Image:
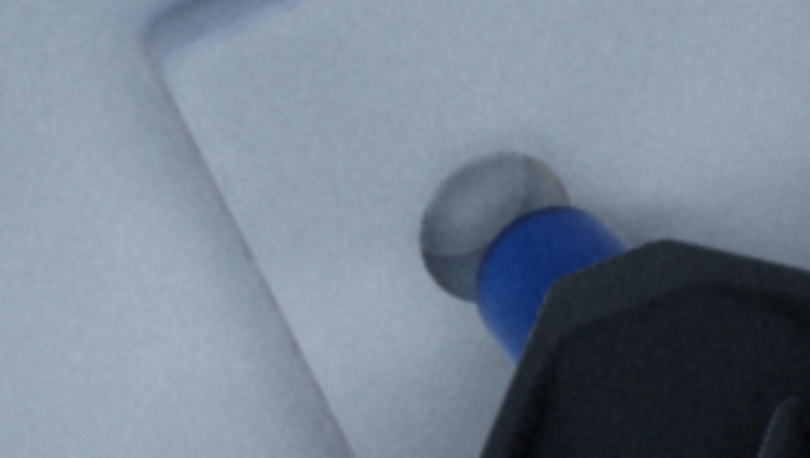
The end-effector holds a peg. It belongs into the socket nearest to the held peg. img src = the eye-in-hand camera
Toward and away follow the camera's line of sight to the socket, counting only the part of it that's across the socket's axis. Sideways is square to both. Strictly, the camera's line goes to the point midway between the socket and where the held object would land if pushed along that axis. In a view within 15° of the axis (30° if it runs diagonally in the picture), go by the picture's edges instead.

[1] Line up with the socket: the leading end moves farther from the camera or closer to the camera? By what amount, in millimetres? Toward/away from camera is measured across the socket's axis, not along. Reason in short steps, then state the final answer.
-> Leading end at (549, 279), socket at (498, 229)
Gap along the axis ≈ 8.2 mm
Pushed straight in, it lands at (520, 249)
Its miss has a component of 29.1 px farther from the camera
Scale that way ≈ 8.15 px/mm
Offset = 29.1 / 8.15 = 3.6 mm
So: 3.6 mm closer
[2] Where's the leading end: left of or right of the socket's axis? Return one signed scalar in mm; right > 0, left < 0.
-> 0.3
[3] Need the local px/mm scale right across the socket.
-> 9.5
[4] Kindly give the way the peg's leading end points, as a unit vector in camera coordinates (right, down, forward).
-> [-0.37, -0.28, 0.89]
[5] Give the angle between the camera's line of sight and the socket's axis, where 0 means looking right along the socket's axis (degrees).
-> 30
